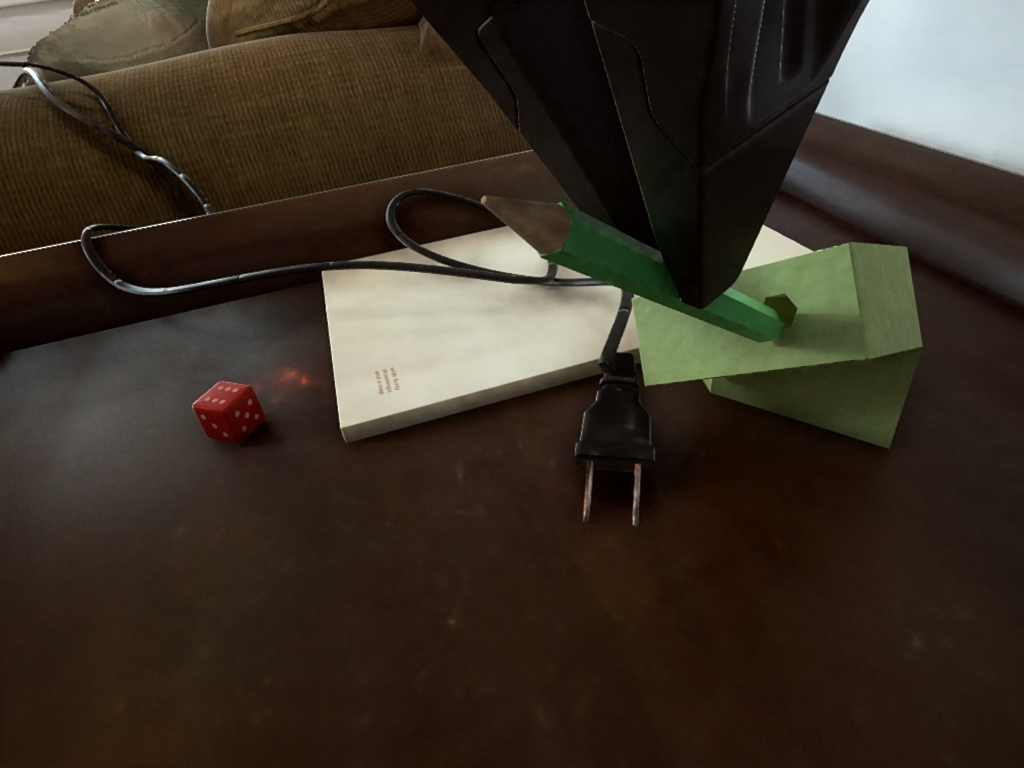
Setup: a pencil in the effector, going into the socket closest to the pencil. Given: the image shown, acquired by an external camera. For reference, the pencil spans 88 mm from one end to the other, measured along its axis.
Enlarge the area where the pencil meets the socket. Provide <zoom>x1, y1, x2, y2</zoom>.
<zoom>650, 220, 810, 380</zoom>
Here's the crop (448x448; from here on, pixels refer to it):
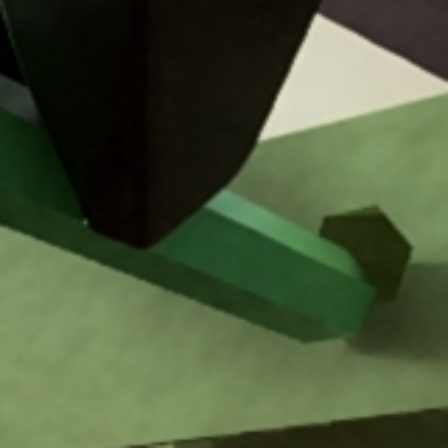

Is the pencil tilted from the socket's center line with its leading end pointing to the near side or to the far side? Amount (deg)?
far side, 6.0°

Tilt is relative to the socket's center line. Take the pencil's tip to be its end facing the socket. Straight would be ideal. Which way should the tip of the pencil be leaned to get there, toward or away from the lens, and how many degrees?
Toward the lens, 6.0°

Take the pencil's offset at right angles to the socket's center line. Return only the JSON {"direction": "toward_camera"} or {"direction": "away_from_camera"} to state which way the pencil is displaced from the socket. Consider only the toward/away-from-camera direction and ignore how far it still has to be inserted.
{"direction": "away_from_camera"}

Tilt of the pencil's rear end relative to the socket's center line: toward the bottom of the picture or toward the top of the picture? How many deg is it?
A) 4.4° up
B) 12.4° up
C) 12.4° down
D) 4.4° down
B

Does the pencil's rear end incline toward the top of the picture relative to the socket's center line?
yes

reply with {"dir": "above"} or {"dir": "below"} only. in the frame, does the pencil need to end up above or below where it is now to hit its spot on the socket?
{"dir": "above"}

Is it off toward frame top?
No

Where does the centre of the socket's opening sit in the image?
(359, 258)

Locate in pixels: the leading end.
(327, 298)

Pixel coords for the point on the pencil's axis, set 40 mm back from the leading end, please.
(81, 188)

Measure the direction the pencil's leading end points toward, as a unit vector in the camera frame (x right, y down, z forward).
[0.68, 0.11, 0.73]

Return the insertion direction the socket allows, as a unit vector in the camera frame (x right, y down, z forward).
[0.74, -0.11, 0.66]

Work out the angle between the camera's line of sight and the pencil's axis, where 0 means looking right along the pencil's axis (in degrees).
23.5°

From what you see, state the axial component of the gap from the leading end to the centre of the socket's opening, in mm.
2.4 mm

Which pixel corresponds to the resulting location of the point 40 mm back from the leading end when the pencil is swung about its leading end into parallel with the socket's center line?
(28, 331)

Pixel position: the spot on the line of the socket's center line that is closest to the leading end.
(344, 259)

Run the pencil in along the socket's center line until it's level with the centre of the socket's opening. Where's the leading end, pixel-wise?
(341, 296)
